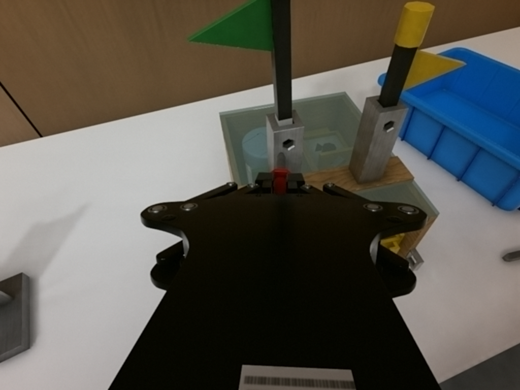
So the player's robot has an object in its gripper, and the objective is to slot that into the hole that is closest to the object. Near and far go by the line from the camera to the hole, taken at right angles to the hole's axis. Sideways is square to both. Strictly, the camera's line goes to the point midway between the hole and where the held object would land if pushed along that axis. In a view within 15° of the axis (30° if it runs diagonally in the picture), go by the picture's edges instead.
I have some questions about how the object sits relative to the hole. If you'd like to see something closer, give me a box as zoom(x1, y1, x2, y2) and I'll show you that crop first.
zoom(220, 120, 320, 220)
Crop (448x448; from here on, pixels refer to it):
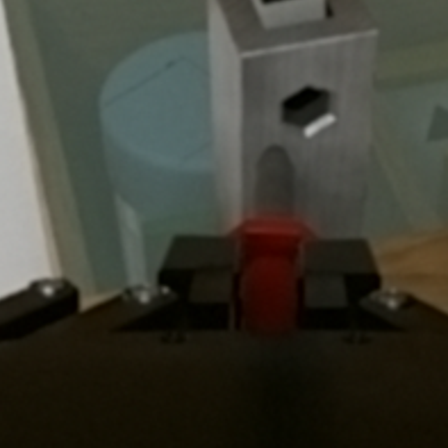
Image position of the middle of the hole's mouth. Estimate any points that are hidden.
(307, 110)
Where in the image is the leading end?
(274, 153)
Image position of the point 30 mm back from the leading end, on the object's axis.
(271, 282)
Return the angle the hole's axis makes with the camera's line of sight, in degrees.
43 degrees
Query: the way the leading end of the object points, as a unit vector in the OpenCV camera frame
[0.07, -0.65, 0.75]
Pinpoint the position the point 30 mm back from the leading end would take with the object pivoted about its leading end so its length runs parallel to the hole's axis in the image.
(334, 302)
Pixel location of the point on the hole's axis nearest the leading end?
(314, 127)
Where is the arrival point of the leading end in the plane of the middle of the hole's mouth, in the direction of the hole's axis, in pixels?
(268, 136)
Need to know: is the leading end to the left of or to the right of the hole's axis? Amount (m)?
left, 0.0066 m
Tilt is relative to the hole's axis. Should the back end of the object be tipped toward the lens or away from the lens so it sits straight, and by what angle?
Away from the lens, 14°
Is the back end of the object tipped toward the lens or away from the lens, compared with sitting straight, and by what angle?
Toward the lens, 14°
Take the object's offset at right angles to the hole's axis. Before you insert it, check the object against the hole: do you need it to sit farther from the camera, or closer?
Closer
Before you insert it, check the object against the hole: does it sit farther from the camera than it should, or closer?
Farther
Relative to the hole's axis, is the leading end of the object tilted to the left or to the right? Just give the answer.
right
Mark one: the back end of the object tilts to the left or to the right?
left
